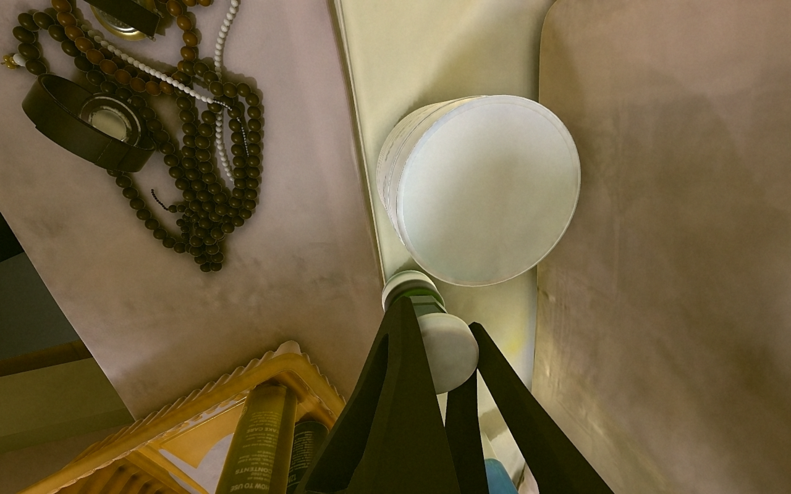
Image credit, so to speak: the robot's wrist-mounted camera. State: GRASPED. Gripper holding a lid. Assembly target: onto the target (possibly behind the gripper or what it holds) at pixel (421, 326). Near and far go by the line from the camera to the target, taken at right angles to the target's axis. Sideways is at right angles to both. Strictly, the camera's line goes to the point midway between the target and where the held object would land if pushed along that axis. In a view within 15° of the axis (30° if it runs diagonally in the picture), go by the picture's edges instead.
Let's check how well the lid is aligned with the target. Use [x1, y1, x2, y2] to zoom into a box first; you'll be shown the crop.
[350, 230, 510, 390]
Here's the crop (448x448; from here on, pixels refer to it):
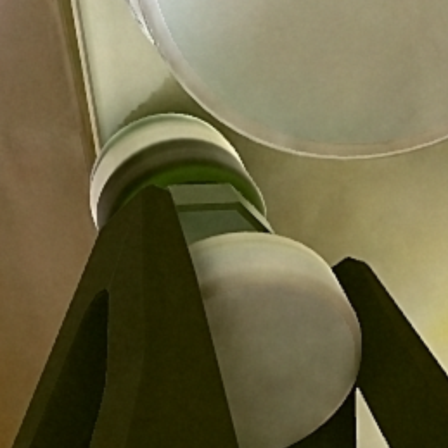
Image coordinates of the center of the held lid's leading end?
(228, 327)
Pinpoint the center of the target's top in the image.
(201, 269)
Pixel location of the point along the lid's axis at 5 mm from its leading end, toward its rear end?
(238, 353)
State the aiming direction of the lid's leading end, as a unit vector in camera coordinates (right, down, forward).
[-0.16, -0.41, 0.90]
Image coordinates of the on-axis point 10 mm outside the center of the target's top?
(217, 308)
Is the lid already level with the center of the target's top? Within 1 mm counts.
No
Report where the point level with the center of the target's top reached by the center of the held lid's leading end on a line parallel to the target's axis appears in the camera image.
(187, 233)
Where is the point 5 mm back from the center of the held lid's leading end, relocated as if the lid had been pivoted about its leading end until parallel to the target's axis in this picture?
(239, 352)
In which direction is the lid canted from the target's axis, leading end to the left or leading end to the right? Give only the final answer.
Right
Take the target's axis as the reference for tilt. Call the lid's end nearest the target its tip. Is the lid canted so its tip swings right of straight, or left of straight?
Right
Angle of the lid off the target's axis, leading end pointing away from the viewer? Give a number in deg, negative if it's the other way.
-2
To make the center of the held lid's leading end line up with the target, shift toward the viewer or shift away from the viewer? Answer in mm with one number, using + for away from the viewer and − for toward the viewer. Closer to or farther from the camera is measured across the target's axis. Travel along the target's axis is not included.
+7.7
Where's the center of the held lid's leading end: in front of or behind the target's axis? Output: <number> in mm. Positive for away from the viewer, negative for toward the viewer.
-7.7
